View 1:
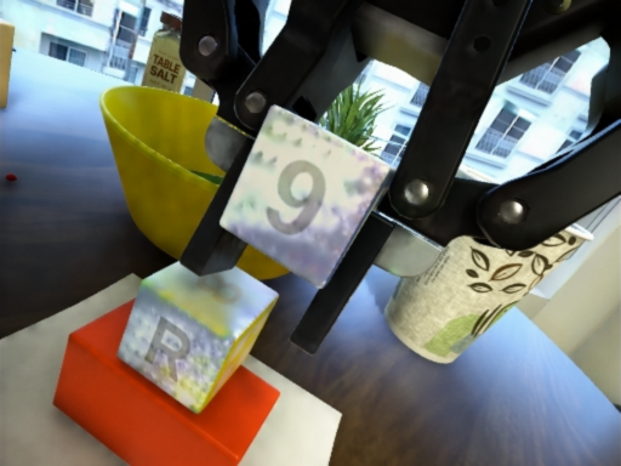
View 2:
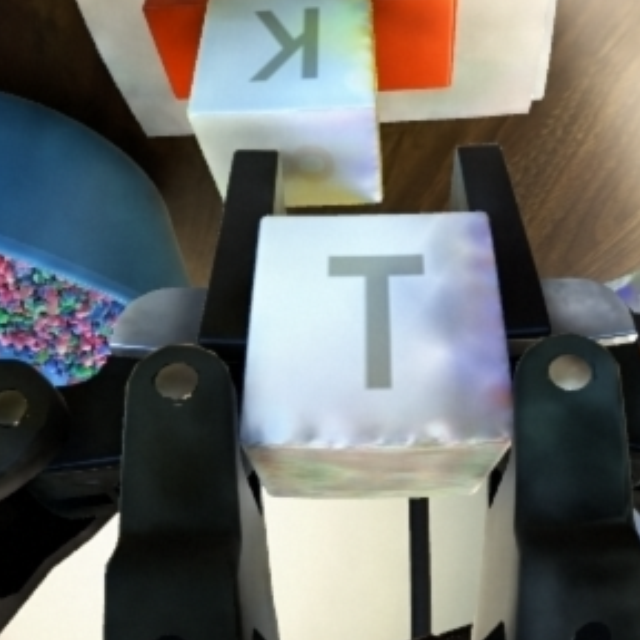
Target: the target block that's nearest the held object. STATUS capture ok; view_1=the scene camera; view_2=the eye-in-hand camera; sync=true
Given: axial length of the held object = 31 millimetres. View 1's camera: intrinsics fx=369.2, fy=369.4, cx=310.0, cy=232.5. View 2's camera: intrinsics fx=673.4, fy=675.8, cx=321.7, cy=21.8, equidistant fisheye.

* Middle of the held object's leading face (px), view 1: (290, 246)
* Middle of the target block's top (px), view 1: (218, 286)
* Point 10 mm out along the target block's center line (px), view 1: (229, 258)
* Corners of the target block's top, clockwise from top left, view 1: (139, 278), (205, 245), (281, 293), (234, 342)
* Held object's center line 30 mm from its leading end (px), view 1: (344, 143)
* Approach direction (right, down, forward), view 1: [-0.42, 0.82, 0.38]
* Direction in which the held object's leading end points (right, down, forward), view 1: [-0.45, 0.85, 0.27]
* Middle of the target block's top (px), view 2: (292, 165)
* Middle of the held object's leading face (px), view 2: (372, 270)
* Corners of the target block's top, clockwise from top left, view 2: (184, 114), (377, 106), (383, 205), (224, 210)
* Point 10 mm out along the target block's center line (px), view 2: (289, 217)
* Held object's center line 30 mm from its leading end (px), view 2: (374, 472)
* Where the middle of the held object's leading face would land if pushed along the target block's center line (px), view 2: (369, 150)
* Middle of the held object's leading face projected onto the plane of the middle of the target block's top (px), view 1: (260, 305)
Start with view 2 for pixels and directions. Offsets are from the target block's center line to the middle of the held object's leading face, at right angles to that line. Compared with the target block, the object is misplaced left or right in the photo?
Right
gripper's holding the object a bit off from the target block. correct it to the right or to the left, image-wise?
to the left
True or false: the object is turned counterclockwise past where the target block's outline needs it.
False
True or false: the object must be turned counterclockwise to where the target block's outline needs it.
True
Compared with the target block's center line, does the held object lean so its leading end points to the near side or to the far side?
Far side
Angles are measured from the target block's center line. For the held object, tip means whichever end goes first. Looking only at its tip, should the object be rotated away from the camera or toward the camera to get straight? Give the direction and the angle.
Toward the camera, 6°
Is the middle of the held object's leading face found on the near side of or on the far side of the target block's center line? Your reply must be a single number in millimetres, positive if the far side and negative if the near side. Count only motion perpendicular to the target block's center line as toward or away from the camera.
-4.5
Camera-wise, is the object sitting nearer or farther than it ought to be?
nearer
